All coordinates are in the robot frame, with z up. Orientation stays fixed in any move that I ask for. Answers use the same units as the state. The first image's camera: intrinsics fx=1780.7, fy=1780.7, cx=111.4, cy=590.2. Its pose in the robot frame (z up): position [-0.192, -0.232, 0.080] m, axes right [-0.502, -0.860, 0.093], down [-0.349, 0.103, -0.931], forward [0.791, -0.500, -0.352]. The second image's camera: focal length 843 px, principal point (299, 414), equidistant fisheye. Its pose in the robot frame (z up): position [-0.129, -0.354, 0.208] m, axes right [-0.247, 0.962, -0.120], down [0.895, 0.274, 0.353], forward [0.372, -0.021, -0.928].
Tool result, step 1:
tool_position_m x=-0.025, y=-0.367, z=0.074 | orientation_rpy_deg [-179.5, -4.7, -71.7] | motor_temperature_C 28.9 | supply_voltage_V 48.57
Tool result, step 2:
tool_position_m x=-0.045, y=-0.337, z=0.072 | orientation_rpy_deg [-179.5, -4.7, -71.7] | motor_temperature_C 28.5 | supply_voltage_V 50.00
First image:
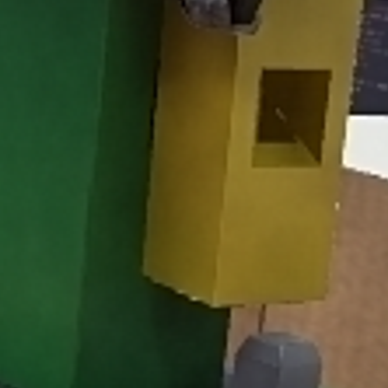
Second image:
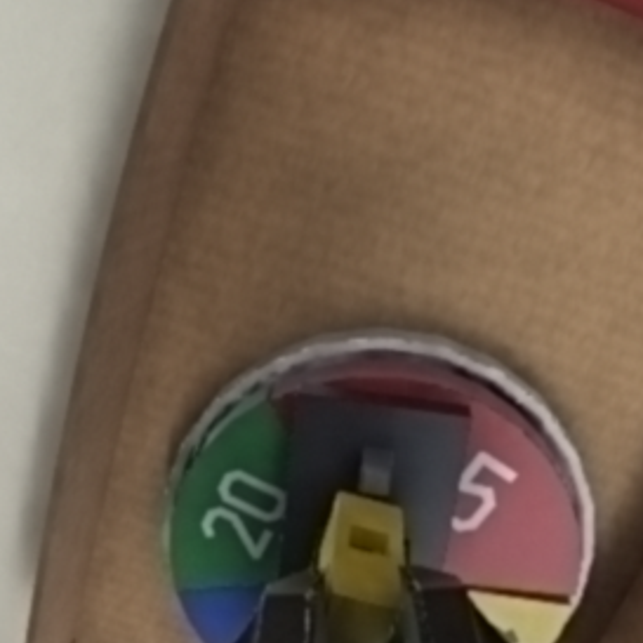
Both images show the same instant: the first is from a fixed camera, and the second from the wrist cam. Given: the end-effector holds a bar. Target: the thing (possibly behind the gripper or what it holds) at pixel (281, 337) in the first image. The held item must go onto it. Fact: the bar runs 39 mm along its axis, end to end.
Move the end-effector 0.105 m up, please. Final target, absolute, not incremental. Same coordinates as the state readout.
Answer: x=-0.045, y=-0.337, z=0.177

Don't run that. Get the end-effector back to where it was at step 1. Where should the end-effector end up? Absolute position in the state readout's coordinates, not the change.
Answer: x=-0.025, y=-0.367, z=0.074
